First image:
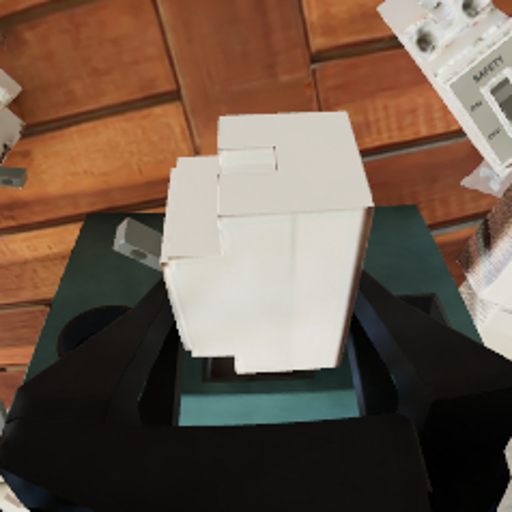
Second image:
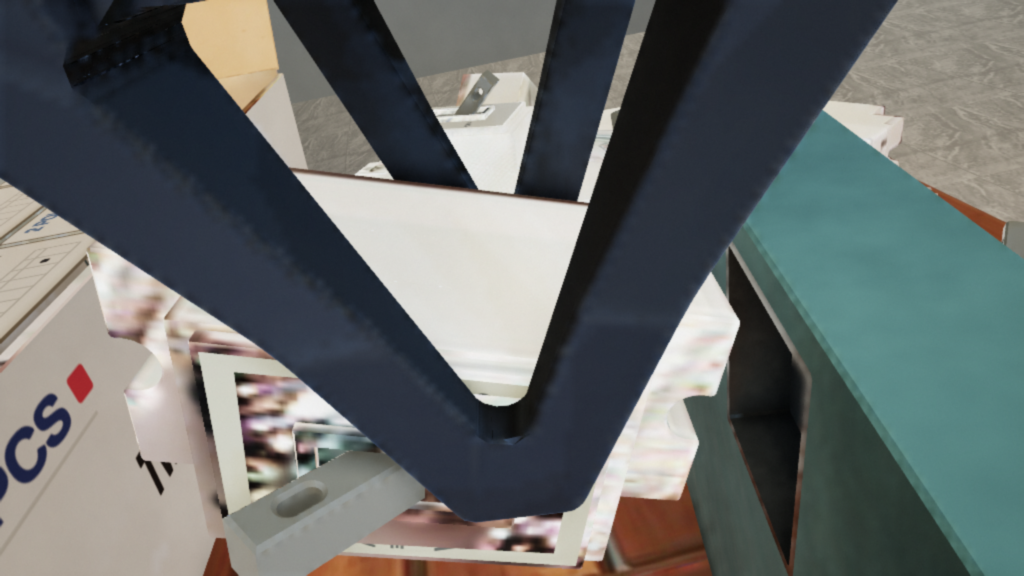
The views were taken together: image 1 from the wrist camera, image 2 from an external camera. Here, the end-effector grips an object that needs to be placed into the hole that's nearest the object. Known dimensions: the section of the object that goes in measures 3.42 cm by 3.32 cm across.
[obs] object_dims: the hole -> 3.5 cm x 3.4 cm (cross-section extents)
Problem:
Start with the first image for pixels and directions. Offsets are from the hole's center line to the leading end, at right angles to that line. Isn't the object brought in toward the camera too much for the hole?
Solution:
Yes
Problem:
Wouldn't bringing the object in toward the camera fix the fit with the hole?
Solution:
No
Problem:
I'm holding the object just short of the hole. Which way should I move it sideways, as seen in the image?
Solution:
Left.
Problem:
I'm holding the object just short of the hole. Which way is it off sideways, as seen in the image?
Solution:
Right.
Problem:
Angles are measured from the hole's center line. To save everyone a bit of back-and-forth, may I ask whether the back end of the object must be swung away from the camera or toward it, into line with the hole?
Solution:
Away
